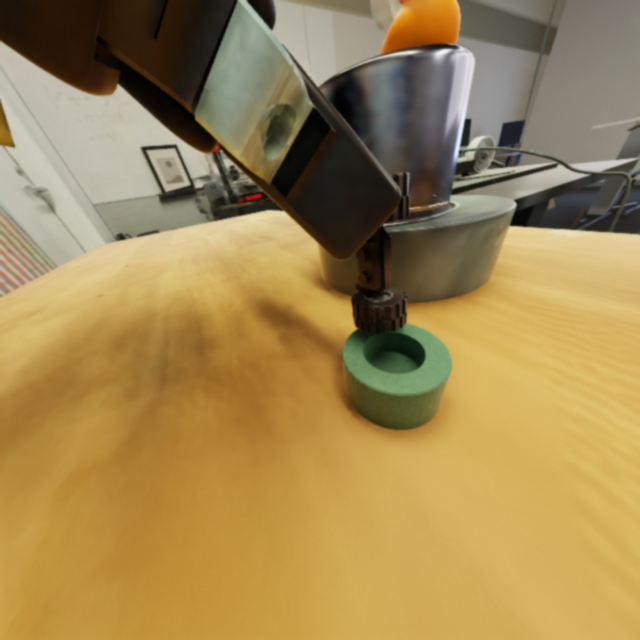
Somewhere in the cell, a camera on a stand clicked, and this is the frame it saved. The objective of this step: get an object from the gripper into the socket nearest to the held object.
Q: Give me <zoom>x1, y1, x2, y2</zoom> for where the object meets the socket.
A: <zoom>280, 200, 480, 400</zoom>
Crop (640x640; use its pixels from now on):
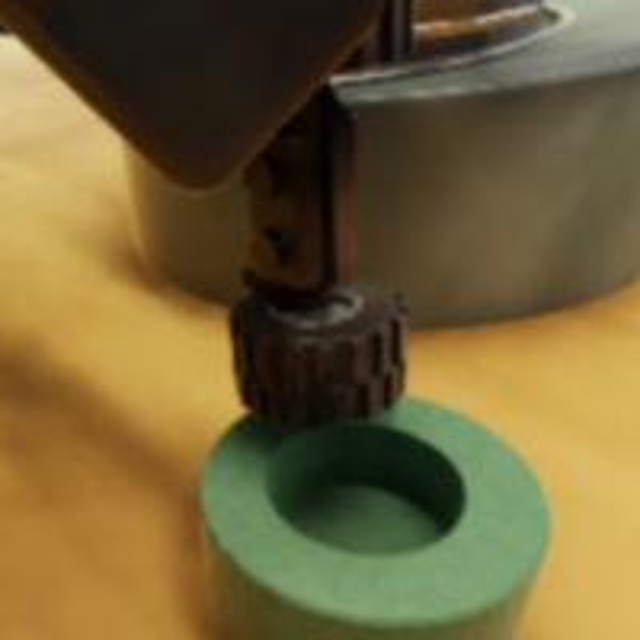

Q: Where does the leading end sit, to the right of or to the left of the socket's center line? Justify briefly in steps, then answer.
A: Leading end at (318, 387), socket at (360, 481)
Gap along the axis ≈ 4.4 mm
Pushed straight in, it lands at (317, 414)
Its miss has a component of 46.9 px to the left
Scale that way ≈ 8.5 px/mm
Offset = 46.9 / 8.5 = 5.5 mm
Final answer: left

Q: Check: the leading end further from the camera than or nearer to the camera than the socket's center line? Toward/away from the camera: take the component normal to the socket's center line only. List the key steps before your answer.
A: Leading end at (318, 387), socket at (360, 481)
Gap along the axis ≈ 4.4 mm
Pushed straight in, it lands at (317, 414)
Its miss has a component of 62.9 px further from the camera
Scale that way ≈ 5.21 px/mm
Offset = 62.9 / 5.21 = 12.1 mm
Final answer: further

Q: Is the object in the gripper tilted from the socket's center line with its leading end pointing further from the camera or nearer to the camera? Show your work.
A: If it were straight, the object would be seen about 55° from end-on
It's seen about 59° from end-on
Its rear end leans 59 - 55 = 4° further from the camera, so its leading end points nearer to the camera
Final answer: nearer

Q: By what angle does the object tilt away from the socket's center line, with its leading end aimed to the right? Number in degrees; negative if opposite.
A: 4

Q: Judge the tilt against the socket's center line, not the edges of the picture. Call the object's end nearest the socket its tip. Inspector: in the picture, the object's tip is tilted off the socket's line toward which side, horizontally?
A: Right
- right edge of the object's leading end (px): (405, 386)
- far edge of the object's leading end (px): (322, 349)
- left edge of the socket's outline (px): (264, 472)
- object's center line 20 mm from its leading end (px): (310, 236)
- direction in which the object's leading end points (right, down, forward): [0.18, 0.86, 0.48]
